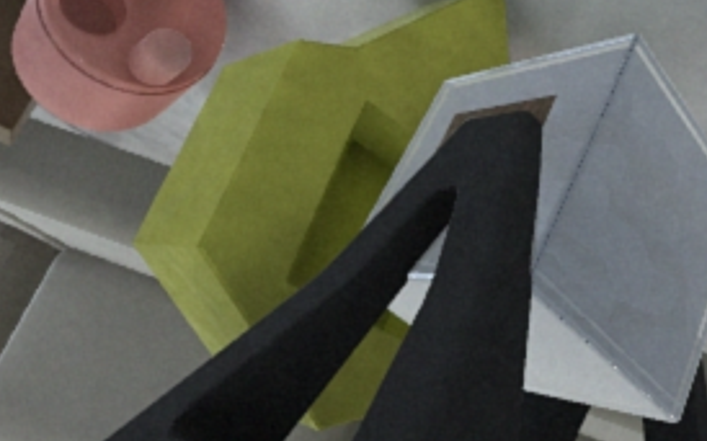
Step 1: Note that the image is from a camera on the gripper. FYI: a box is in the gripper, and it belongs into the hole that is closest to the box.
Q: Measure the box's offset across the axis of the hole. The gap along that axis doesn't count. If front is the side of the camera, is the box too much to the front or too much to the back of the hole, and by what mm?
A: Too much to the front, 7.2 mm.
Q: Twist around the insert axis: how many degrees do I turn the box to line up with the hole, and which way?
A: 7°, counterclockwise
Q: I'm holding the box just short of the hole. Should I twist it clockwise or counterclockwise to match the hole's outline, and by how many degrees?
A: Counterclockwise, 7 degrees.
